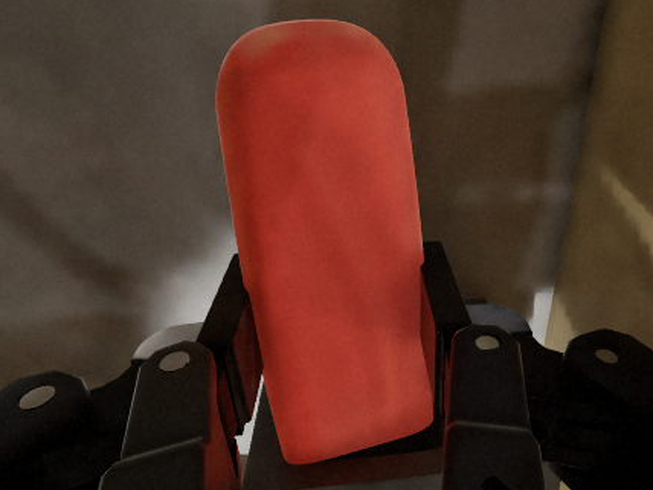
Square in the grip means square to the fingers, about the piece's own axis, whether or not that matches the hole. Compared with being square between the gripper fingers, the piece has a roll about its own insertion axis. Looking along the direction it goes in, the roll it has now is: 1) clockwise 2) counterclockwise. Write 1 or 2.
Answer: 2
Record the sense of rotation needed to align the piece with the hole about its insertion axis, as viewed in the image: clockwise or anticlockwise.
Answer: clockwise
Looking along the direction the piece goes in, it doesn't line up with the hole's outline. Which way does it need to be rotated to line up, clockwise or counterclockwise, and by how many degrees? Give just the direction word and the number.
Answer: clockwise 11
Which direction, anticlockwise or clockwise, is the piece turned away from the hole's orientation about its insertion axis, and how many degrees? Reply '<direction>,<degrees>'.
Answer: anticlockwise,11
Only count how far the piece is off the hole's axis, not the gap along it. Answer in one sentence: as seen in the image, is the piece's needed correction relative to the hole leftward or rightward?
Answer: Its needed correction is rightward.
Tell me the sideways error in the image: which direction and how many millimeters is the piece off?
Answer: Left, 4.4 mm
